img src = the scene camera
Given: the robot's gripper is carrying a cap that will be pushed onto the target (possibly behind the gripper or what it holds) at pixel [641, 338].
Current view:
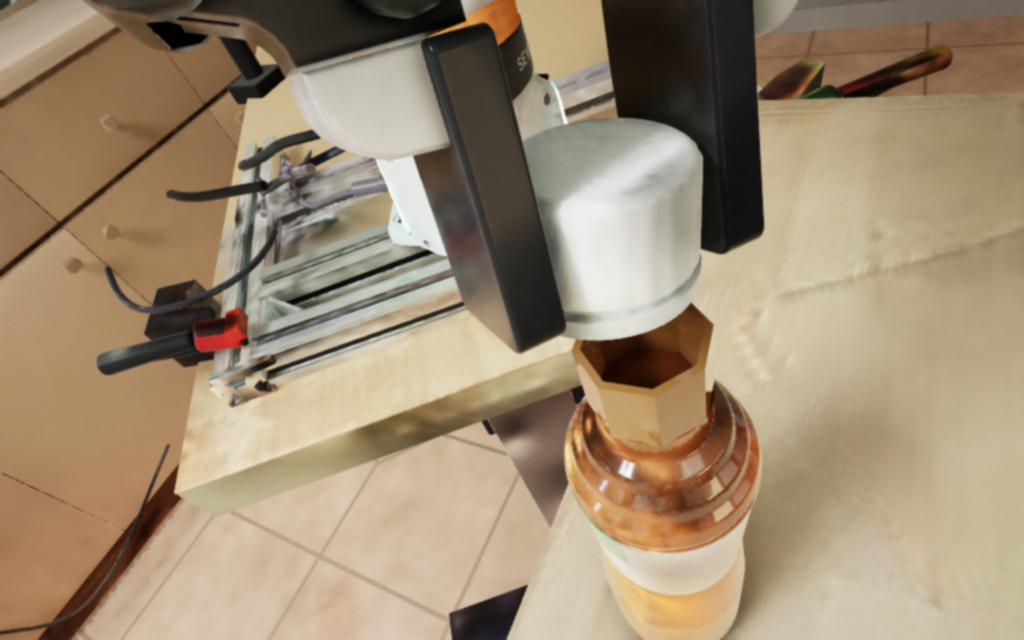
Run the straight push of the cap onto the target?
No. Tilt the cap's upper end 7° left and 8° toward the camera, pivoting on its bottom. Shift the cap 4.6 mm right and 1.1 mm toward the camera. Then push it straight on.
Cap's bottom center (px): (600, 276)
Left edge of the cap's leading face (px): (506, 286)
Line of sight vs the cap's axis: 53°
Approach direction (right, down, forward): [0.27, 0.64, 0.72]
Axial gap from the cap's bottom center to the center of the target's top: 15.4 mm
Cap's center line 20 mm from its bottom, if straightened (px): (576, 169)
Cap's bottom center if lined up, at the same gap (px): (631, 275)
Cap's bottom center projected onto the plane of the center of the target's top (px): (613, 338)
